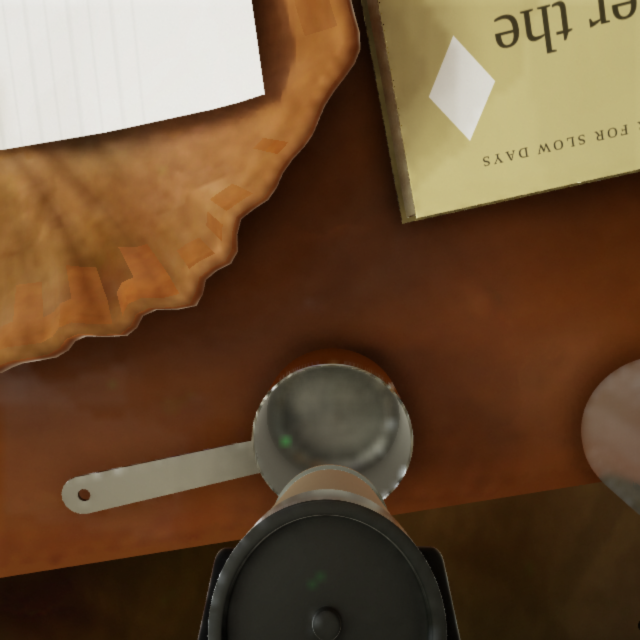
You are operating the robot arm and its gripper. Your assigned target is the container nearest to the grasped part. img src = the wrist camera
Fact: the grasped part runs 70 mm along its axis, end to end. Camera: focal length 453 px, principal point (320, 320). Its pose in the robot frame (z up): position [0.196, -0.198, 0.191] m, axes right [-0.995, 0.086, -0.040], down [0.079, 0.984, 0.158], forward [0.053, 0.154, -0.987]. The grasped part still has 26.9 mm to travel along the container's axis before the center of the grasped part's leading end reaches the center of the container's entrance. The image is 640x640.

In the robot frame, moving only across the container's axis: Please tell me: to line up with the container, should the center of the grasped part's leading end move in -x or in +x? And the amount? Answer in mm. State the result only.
1.1 mm -x
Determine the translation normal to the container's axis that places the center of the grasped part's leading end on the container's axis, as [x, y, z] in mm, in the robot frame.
[-1.1, -12.8, 0.0]
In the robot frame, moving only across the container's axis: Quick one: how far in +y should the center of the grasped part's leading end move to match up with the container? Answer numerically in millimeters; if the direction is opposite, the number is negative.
-12.8
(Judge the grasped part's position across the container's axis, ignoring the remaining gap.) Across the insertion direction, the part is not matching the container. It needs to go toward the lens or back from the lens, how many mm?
Toward the lens, 12.8 mm.
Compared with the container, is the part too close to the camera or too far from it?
Too far
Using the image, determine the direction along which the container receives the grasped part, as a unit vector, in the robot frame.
[0.00, 0.00, -1.00]
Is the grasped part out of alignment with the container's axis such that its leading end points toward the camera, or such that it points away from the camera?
Away
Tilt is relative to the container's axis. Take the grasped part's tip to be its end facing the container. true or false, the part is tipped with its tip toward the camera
false
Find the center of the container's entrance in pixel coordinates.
(331, 442)
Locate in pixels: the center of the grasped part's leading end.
(330, 525)
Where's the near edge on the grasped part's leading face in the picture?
(332, 464)
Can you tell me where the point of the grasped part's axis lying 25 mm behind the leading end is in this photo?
(329, 546)
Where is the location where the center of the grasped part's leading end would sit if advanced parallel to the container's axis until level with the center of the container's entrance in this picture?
(331, 477)
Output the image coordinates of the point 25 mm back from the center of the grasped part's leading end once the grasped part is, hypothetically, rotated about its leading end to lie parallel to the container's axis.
(328, 592)
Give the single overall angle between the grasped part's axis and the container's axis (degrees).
23
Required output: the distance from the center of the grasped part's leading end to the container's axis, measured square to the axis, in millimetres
12.9
